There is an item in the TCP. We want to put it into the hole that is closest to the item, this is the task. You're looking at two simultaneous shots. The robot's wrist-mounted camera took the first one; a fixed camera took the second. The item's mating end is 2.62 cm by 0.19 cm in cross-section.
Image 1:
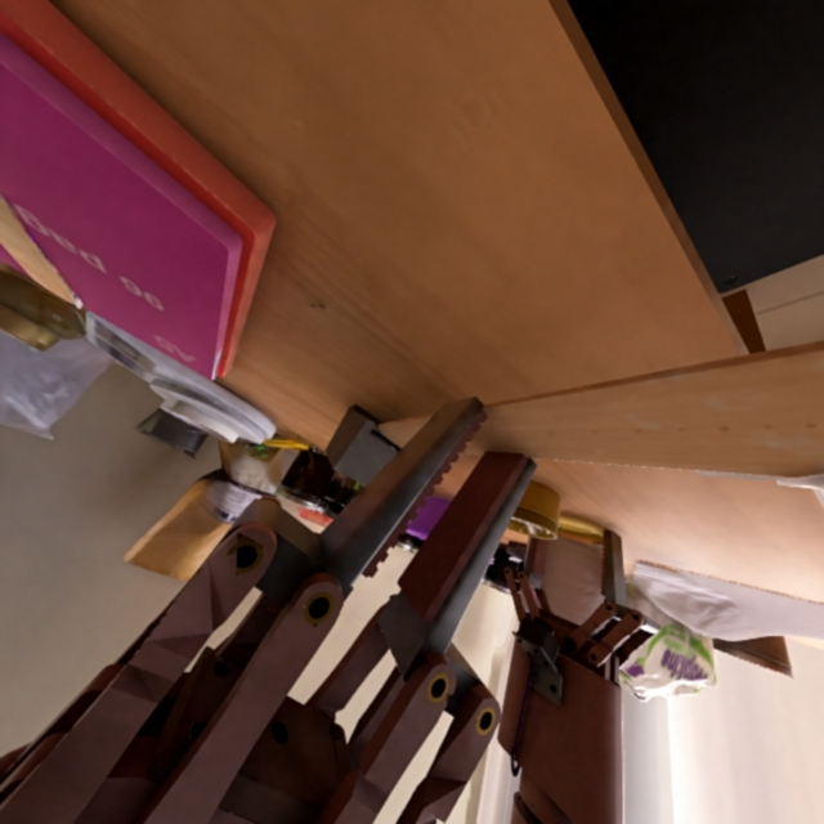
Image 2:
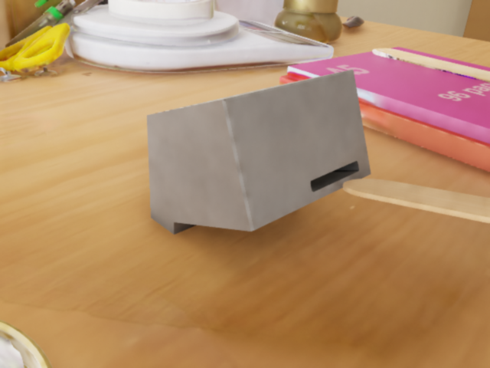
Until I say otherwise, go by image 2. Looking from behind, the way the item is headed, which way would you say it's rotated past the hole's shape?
Clockwise.
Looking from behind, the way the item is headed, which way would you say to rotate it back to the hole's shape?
Counterclockwise.
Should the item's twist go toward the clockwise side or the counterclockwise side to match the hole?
counterclockwise
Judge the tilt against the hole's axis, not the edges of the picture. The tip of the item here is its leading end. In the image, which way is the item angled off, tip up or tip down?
Tip up
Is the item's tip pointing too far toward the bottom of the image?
No
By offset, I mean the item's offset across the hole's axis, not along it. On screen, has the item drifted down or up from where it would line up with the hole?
Down
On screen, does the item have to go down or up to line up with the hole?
Up
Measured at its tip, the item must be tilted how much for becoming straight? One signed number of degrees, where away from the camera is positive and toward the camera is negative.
+11°
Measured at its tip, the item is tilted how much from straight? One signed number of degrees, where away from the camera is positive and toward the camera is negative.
-11°
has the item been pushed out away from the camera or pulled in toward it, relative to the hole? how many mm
pushed out away from the camera, 2.7 mm
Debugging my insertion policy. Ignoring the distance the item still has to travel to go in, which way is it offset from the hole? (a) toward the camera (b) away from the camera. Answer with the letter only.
b
